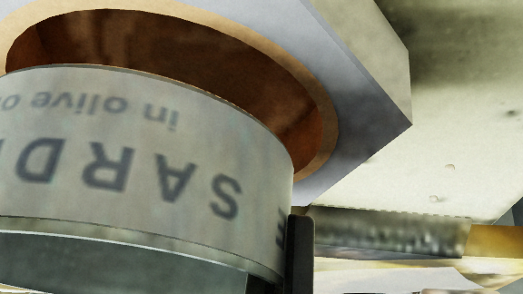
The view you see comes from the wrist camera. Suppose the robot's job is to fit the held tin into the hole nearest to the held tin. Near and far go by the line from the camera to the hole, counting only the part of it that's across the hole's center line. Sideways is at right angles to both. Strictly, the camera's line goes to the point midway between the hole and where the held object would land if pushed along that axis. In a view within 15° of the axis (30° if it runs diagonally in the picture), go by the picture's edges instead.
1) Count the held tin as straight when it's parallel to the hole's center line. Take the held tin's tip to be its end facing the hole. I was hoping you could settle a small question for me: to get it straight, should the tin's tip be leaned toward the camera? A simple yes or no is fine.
No
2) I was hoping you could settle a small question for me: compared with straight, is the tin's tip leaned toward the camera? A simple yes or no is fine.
Yes
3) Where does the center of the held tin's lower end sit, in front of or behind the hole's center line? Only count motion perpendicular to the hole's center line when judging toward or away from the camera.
behind
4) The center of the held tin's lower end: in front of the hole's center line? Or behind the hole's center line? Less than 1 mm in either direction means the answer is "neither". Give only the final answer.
behind
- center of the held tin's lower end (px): (148, 155)
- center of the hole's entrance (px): (174, 126)
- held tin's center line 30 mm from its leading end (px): (123, 262)
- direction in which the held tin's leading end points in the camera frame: [0.07, -0.90, 0.44]
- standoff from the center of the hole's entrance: 0.0078 m
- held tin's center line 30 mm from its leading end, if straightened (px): (120, 261)
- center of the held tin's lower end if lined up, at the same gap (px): (168, 150)
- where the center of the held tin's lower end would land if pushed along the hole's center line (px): (155, 131)
